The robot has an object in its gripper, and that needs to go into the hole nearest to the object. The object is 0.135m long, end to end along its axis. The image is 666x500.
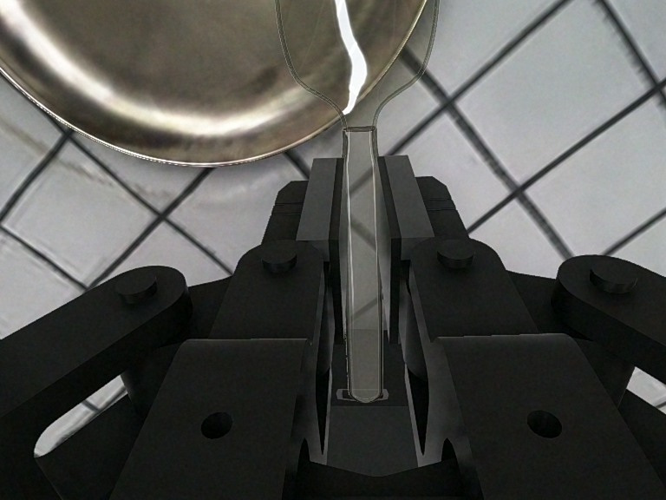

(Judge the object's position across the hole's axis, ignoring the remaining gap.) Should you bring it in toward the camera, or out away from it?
Out away from it
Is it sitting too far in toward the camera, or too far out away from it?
Too far in toward the camera
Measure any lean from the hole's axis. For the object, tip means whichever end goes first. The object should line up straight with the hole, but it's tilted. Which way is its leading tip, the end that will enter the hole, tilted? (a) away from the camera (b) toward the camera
a
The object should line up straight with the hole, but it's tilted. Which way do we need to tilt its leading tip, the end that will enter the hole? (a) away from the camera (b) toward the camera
b
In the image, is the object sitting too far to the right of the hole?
Yes
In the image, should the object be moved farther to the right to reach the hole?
No
